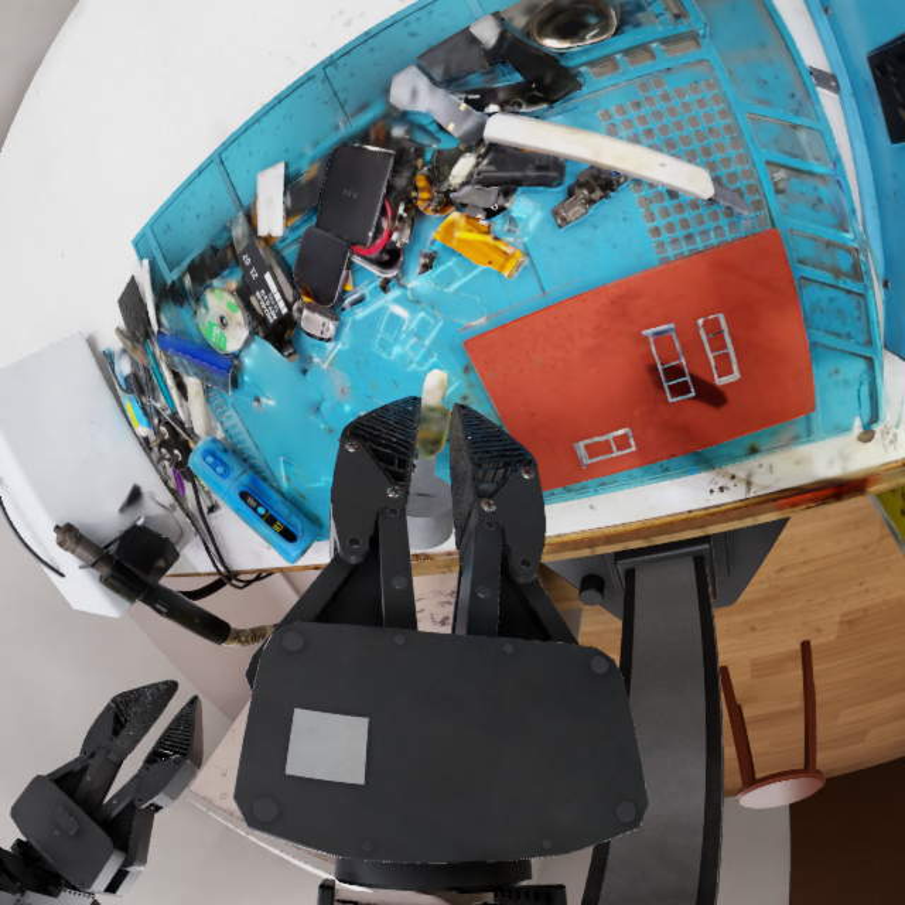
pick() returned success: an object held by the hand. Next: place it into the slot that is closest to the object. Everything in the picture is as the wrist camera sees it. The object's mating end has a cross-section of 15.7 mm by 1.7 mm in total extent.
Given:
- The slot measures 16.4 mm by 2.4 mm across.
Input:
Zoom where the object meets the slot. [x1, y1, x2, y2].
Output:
[340, 340, 520, 520]
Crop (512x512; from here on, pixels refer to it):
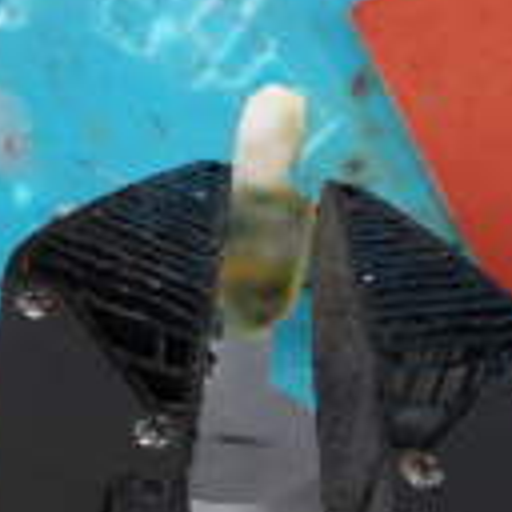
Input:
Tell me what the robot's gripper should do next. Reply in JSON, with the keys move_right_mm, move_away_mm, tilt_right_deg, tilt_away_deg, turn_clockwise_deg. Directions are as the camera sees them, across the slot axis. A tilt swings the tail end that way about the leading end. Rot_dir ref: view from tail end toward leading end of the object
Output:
{"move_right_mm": -2.4, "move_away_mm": -3.3, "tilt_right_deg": 0, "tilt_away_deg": -3, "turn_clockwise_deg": 7}
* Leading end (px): (249, 339)
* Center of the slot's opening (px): (229, 439)
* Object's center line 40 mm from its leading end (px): (265, 115)
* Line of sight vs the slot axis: 52°
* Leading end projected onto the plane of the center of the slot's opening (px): (244, 428)
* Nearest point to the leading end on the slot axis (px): (234, 349)
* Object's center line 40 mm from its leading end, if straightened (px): (263, 120)
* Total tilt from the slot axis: 3°
